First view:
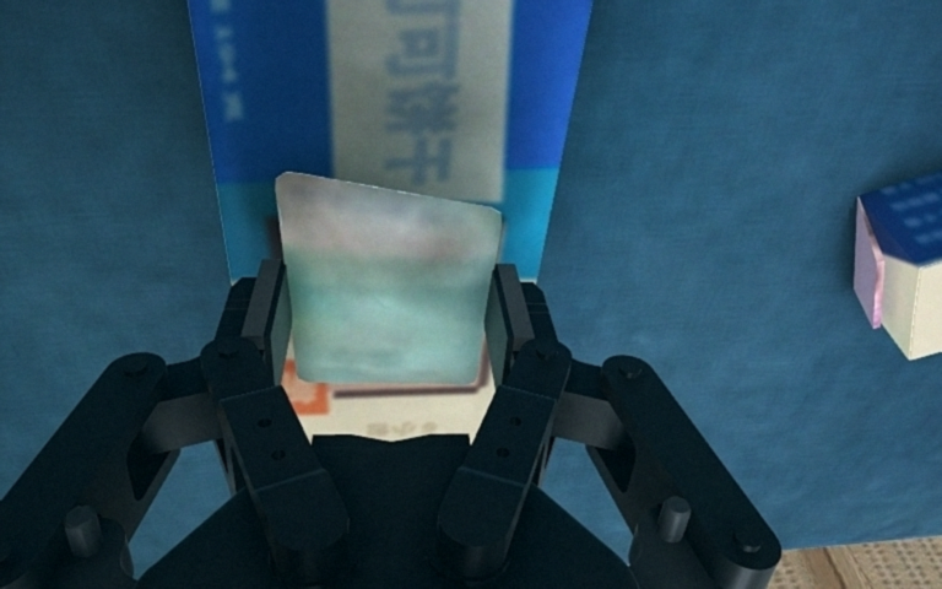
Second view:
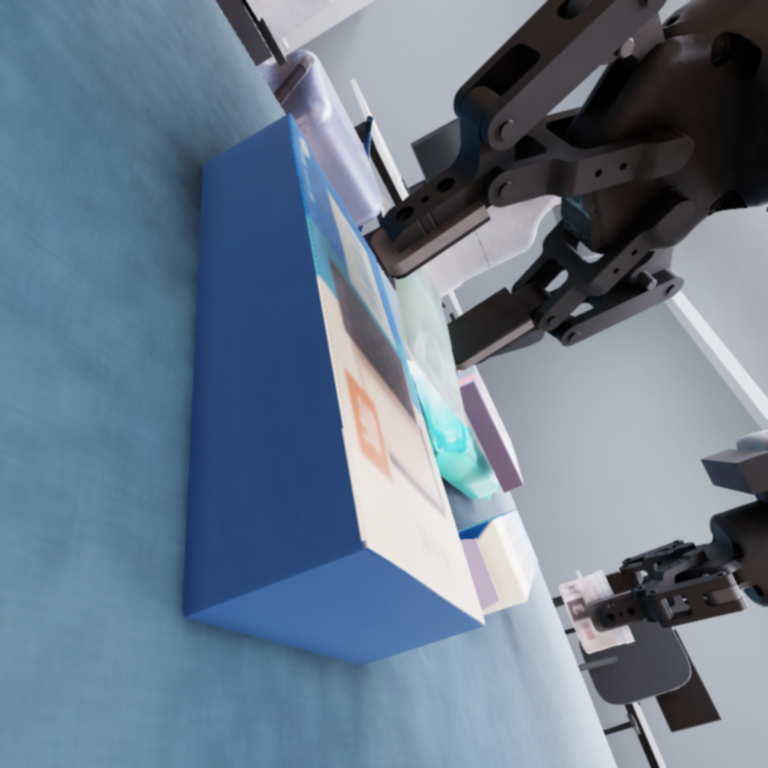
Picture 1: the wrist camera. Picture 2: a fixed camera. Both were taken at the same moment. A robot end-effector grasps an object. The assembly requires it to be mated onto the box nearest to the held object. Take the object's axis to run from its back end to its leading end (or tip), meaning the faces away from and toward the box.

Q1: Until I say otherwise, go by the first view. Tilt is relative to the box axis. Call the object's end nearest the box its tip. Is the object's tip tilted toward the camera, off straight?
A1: Yes.
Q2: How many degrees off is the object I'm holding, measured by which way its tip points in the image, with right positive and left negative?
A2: 4°
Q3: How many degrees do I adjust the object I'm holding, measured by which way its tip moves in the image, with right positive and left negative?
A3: -4°
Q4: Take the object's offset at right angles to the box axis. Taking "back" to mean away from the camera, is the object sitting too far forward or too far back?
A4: too far back
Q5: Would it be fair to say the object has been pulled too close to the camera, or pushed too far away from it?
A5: pushed
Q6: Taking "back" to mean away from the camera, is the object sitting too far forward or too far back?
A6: too far back
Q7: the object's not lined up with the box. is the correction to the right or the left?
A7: to the right
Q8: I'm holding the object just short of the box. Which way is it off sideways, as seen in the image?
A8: Left.
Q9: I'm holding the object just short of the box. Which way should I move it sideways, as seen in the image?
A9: Right.
